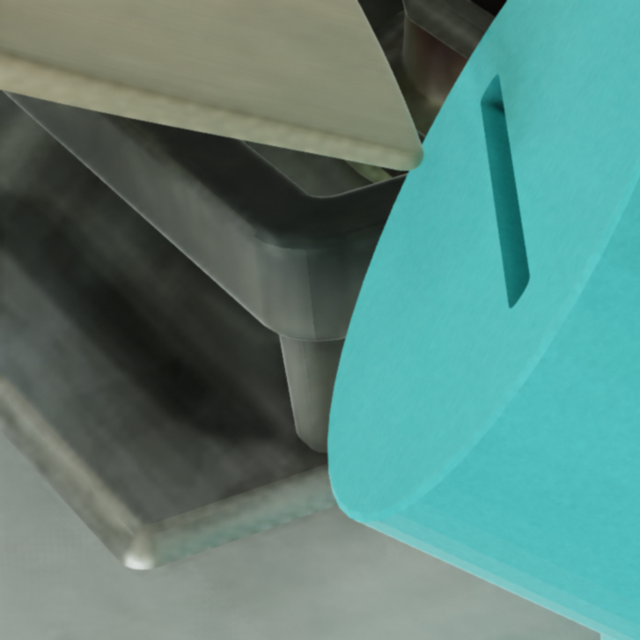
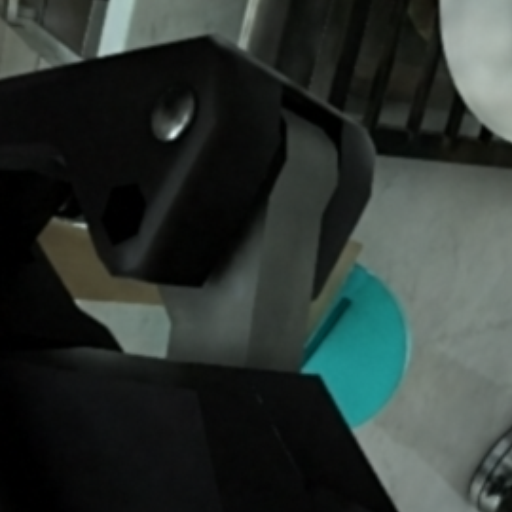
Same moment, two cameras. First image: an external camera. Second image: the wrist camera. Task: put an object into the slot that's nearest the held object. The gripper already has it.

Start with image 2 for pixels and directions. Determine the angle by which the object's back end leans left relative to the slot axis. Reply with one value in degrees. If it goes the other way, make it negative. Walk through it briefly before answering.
Leading end at x=334, y=295
50 mm back along its center line: x=287, y=290
If it were straight, that would be at x=315, y=292
The difference has a component of 28.9 px left
At about 2.28 px/mm, that's 28.9 / 2.28 = 12.7 mm
Its back end leans asin(12.7 / 50) = 15° that way, so its leading end points right
Answer: 15
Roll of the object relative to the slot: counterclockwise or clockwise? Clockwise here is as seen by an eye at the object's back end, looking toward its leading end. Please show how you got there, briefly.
Across its leading end, its midline runs from x=307, y=340 to x=361, y=248
Matched to the slot, that would run from x=305, y=338 to x=364, y=250
So it's rolled about 4° counterclockwise
Answer: Counterclockwise
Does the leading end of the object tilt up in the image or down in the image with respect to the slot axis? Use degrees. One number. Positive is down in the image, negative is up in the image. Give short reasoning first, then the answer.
Leading end at x=334, y=295
50 mm back along its center line: x=287, y=290
If it were straight, that would be at x=315, y=292
The difference has a component of 2.2 px up in the image
At about 2.3 px/mm, that's 2.2 / 2.3 = 1.0 mm
Its back end leans asin(1.0 / 50) = 1° that way, so its leading end points down in the image
Answer: 1
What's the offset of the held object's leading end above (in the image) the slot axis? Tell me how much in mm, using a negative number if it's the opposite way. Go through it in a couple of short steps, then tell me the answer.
Leading end at x=334, y=295, slot at x=312, y=346
Gap along the axis ≈ 12.9 mm
Pushed straight in, it lands at x=338, y=295
Its miss has a component of 50.6 px up in the image
Scale that way ≈ 1.91 px/mm
Offset = 50.6 / 1.91 = 26.5 mm
Answer: 26.5
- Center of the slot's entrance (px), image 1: x=503, y=184
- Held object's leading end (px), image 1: x=391, y=76
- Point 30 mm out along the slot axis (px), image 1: x=302, y=82
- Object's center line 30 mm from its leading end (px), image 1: x=182, y=31
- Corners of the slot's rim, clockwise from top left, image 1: x=498, y=70, x=530, y=281, x=509, y=313, x=479, y=98
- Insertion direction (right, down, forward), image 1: [0.85, 0.41, 0.33]
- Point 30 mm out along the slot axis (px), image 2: x=300, y=349
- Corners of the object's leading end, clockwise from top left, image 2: x=358, y=247, x=363, y=250, x=310, y=341, x=305, y=338
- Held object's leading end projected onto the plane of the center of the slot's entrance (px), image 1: x=472, y=118
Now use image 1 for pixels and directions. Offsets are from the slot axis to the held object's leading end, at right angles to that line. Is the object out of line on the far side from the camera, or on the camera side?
On the far side from the camera, 29.0 mm.
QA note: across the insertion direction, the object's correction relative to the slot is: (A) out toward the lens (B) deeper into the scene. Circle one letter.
A
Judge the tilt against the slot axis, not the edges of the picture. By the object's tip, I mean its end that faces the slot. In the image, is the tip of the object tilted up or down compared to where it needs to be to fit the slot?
up
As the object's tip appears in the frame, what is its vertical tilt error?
Tip tilted up
